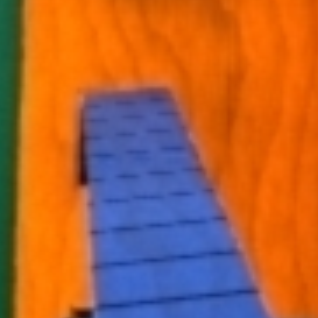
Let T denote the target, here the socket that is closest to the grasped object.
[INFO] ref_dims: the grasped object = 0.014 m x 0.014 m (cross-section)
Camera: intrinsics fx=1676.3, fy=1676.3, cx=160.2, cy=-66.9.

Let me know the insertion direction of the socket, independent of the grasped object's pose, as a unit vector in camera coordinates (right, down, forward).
[-0.03, 0.15, 0.99]
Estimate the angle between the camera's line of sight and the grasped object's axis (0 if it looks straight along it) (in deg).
10 deg
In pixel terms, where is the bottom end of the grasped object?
[129, 133]
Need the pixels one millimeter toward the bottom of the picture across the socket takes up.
5.9
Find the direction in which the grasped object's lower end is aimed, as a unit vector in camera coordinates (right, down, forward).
[-0.06, -0.04, 1.00]
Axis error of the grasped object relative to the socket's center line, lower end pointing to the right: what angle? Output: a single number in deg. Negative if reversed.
-1
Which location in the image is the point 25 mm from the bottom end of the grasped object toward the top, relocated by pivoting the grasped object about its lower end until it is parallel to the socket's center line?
[132, 128]
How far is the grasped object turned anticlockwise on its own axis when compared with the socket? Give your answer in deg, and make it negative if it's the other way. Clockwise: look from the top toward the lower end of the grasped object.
7
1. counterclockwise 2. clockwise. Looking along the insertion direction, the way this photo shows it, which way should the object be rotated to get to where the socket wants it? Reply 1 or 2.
2
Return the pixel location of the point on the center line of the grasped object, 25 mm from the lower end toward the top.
[135, 162]
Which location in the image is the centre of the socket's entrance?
[124, 140]
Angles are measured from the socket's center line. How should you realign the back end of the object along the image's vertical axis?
Tilt it up
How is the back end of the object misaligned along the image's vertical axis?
Tilted down
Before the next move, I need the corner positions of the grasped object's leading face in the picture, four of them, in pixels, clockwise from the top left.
[81, 94], [169, 85], [177, 172], [89, 181]
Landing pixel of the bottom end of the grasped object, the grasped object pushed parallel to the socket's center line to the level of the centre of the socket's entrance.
[127, 137]
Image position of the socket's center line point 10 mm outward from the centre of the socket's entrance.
[125, 139]
